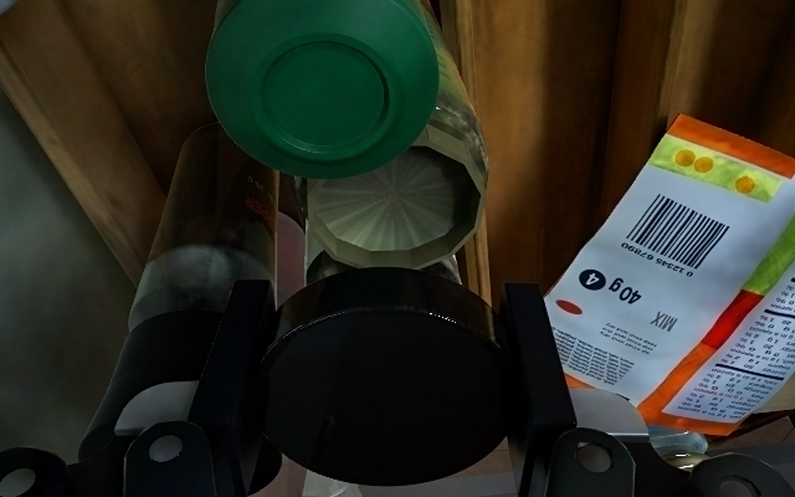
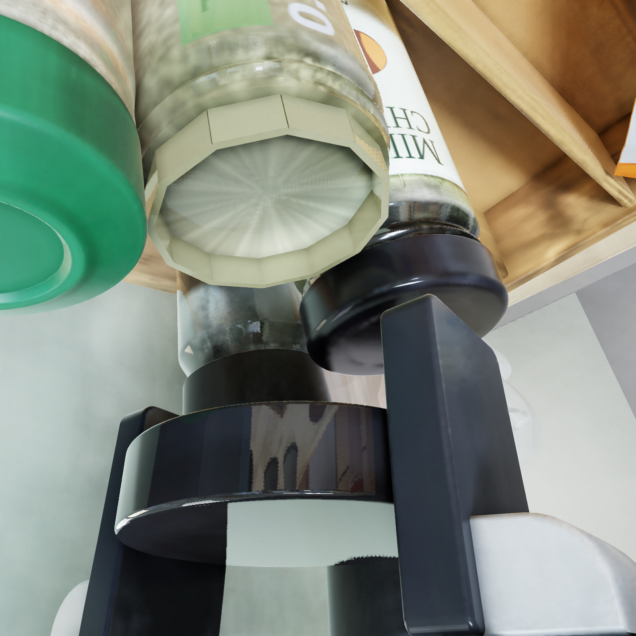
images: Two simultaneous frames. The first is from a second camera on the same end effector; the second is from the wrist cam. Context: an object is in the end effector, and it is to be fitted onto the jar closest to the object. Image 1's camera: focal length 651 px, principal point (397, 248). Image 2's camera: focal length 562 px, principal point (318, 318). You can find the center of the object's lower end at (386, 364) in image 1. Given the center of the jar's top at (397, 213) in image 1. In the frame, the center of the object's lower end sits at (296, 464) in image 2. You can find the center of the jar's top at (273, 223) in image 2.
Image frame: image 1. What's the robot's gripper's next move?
Swing the object's back end 4.8 degrees right and 9.7 degrees farther from the camera, pivoting on its leading end. Move the object 6.2 mm right and 1.6 mm closer to the camera. Then slide it straight on.
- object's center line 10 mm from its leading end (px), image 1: (385, 404)
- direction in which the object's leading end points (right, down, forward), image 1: [0.00, -0.59, 0.81]
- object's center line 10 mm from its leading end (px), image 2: (296, 534)
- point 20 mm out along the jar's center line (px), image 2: (292, 320)
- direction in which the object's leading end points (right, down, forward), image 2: [-0.02, -0.85, 0.53]
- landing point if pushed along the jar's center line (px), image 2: (256, 243)
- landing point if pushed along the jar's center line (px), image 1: (371, 221)
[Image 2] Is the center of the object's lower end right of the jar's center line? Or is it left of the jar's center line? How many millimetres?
3.6 mm left
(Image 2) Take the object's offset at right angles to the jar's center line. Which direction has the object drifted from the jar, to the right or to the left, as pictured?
It has drifted to the left.
